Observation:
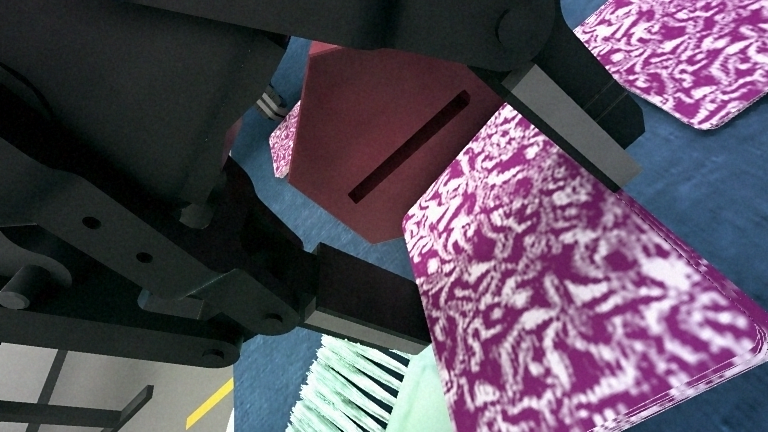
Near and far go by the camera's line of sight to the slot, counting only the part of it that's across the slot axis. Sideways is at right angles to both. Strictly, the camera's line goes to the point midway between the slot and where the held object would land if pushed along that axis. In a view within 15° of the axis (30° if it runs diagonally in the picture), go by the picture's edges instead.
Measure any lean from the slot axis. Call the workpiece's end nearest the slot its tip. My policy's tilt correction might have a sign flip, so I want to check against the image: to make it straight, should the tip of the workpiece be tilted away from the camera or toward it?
The tip should be tilted away from the camera.

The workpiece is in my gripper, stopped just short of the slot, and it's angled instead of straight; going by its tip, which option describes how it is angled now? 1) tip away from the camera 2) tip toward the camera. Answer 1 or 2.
2

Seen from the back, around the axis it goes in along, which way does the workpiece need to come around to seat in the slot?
Clockwise

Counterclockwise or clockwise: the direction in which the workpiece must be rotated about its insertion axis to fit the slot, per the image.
clockwise

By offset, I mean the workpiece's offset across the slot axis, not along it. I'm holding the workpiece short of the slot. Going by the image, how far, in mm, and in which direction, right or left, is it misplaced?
13.0 mm, right

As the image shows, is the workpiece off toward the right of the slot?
Yes

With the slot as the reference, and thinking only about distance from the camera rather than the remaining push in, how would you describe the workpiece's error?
Further from the camera than the target

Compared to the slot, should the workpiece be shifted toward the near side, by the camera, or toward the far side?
Toward the near side, 6.8 mm.

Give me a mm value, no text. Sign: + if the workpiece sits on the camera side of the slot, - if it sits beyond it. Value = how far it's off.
-6.8
